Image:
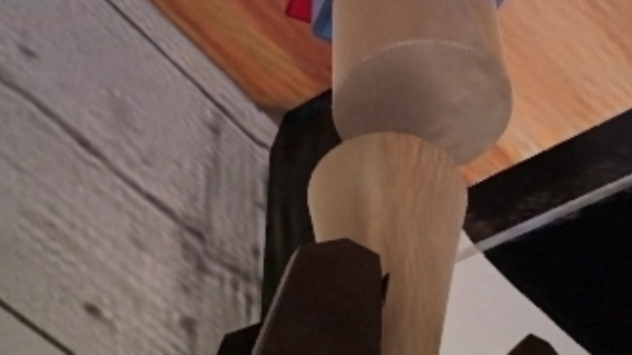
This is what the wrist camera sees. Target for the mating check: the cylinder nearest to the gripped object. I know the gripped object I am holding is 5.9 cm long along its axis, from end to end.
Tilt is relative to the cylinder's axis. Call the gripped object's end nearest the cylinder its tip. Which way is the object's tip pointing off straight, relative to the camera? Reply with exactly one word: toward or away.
away
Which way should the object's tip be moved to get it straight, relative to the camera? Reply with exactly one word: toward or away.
toward
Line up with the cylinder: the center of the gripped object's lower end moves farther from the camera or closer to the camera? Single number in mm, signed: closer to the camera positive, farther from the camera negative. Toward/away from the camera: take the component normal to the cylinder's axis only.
+3
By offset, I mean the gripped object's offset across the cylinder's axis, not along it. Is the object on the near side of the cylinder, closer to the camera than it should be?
No
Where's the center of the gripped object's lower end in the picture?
(387, 195)
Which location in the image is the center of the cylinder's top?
(422, 112)
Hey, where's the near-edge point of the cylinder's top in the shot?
(418, 40)
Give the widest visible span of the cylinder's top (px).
182 px
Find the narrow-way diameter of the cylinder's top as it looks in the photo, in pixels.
135 px
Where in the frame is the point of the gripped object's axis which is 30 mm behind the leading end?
(387, 334)
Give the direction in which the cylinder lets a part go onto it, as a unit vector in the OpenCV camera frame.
[0.05, -0.64, 0.77]
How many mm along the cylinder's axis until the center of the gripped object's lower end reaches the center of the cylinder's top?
16 mm
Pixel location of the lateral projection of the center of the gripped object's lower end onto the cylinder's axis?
(428, 181)
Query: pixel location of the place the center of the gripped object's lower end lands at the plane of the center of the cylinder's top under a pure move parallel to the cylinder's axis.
(383, 126)
